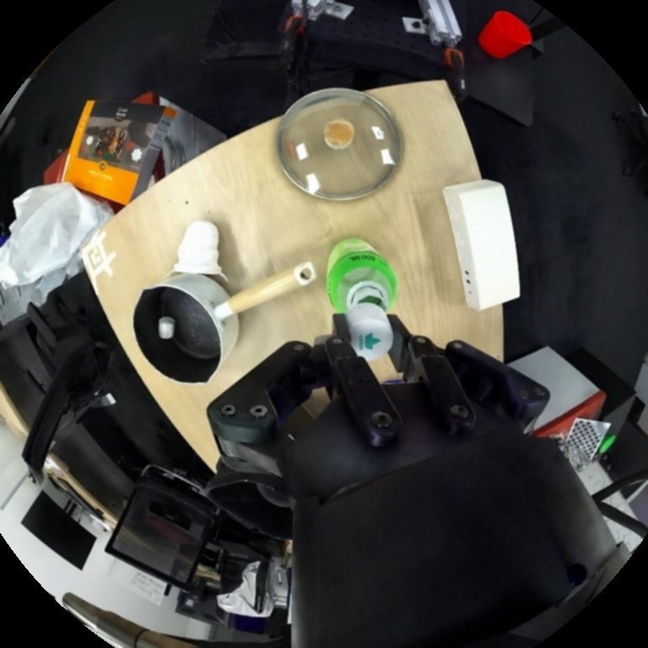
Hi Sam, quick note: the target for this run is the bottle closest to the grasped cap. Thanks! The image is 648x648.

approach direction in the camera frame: [0.04, -0.40, 0.92]

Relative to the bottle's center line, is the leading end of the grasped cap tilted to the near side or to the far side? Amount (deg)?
near side, 9°

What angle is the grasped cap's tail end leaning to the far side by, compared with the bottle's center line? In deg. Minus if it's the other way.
9
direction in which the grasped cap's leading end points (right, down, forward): [-0.01, -0.52, 0.85]
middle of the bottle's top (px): x=370, y=309
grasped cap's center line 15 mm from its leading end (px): x=368, y=336
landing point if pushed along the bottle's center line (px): x=362, y=313
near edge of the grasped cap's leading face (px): x=358, y=303
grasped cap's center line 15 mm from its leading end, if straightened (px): x=366, y=333
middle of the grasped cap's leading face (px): x=364, y=323
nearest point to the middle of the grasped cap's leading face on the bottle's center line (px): x=373, y=319
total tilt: 9°
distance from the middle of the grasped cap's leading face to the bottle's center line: 6 mm
